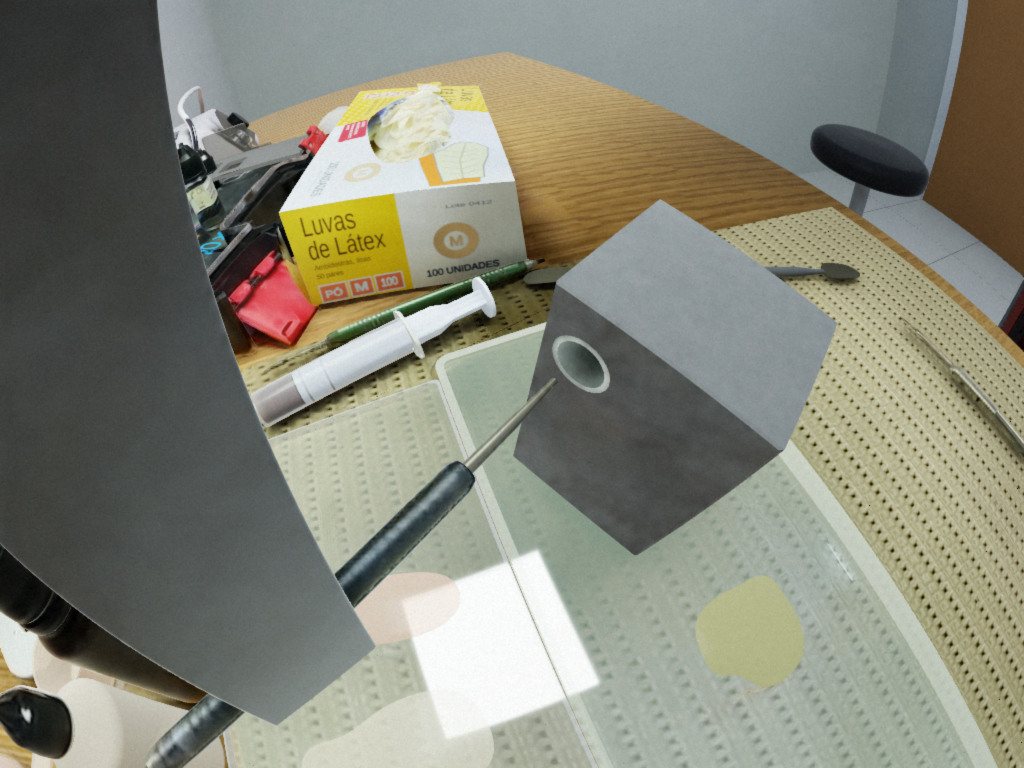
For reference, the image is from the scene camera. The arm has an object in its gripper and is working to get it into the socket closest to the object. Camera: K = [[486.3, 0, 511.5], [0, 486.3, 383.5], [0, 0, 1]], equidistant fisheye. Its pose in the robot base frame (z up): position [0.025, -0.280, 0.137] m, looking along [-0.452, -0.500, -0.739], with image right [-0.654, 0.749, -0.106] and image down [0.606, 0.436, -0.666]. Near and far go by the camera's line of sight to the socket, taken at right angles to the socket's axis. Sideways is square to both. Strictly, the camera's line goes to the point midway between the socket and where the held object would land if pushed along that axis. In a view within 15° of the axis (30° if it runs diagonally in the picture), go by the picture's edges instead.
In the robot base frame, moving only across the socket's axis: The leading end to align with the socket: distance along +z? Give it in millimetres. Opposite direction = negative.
+3.2

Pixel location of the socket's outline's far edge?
(569, 376)

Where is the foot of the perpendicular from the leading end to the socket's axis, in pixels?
(570, 374)

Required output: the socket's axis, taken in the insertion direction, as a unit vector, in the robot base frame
[-1.00, 0.00, 0.00]

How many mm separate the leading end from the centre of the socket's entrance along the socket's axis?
2.9 mm

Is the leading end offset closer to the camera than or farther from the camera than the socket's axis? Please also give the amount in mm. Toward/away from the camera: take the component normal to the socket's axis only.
farther, 4.4 mm

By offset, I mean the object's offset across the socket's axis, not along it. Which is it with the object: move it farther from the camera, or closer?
Move it closer to the camera, 4.4 mm.

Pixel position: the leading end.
(556, 378)

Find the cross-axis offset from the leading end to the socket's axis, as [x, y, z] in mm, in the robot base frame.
[0.0, 3.3, 3.2]

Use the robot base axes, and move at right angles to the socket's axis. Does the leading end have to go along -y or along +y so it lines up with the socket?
+y

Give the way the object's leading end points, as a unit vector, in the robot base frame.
[-1.00, 0.00, 0.02]

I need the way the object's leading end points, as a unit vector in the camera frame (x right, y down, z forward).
[0.65, -0.62, 0.44]

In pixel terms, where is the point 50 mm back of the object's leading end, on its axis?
(354, 578)

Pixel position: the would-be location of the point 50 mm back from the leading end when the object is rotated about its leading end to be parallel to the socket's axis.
(351, 576)

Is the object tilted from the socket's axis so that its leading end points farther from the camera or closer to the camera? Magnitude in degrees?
closer, 1°

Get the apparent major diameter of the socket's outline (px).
58 px

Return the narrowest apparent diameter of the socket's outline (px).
32 px

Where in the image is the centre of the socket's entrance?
(580, 365)

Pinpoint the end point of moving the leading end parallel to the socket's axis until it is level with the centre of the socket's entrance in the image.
(566, 369)

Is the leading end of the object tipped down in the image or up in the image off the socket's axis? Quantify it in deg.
up, 1°

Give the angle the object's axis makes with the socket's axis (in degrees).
1°
